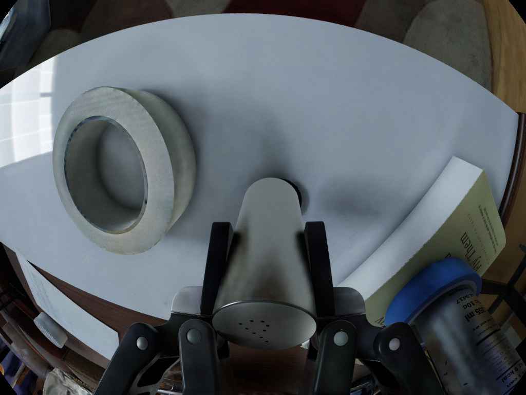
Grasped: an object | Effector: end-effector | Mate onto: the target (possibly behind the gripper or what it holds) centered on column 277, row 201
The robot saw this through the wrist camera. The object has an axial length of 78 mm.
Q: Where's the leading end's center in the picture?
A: (271, 203)

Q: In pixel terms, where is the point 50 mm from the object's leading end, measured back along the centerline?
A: (267, 266)

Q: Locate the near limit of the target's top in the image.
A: (277, 178)

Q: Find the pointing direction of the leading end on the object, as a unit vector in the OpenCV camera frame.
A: [0.06, -0.46, 0.89]

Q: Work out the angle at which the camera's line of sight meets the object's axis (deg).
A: 29 degrees

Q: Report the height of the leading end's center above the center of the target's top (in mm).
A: 23 mm

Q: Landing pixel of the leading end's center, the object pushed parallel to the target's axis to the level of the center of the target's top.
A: (271, 190)

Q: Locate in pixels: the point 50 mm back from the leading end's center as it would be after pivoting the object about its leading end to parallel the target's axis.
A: (269, 254)

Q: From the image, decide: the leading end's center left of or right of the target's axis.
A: Left

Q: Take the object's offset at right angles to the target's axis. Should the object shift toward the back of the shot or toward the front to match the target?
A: Toward the back

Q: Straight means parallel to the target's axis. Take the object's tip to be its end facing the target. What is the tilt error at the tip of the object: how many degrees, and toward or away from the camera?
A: 7° toward the camera

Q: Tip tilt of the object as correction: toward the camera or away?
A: As correction, the tip should be tilted 7° away from the camera.

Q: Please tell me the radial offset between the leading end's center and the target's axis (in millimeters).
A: 9 mm
